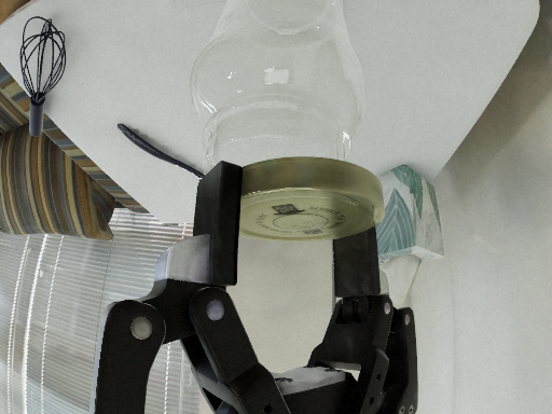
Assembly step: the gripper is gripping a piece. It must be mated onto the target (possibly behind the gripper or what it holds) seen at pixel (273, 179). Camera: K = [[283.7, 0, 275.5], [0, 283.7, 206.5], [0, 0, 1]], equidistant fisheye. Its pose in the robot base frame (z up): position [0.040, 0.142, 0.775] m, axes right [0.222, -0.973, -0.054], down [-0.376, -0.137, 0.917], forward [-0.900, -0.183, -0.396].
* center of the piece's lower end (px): [299, 197]
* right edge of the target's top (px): [345, 182]
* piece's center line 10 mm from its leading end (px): [299, 221]
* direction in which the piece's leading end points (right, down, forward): [0.01, -0.94, 0.34]
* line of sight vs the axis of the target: 61.1 degrees
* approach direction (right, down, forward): [0.05, -0.92, 0.40]
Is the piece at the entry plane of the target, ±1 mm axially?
no
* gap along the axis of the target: 7.5 mm
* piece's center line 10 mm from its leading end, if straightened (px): [298, 221]
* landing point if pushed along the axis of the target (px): [299, 181]
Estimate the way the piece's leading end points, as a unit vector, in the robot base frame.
[0.04, 0.06, -1.00]
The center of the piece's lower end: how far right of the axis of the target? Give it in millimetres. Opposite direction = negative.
10.5
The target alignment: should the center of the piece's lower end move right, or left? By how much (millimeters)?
10.5 mm left
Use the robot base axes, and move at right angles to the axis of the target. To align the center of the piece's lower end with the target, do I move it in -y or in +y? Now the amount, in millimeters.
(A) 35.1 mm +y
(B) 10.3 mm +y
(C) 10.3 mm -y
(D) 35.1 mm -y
B
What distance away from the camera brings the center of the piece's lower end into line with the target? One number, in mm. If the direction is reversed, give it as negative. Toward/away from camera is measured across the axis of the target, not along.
-0.6
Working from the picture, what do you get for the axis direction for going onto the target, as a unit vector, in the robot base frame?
[0.00, 0.00, -1.00]
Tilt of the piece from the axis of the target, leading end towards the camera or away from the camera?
towards
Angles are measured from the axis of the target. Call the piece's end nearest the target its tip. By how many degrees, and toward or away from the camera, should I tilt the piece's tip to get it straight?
3.2 degrees, away from the camera.
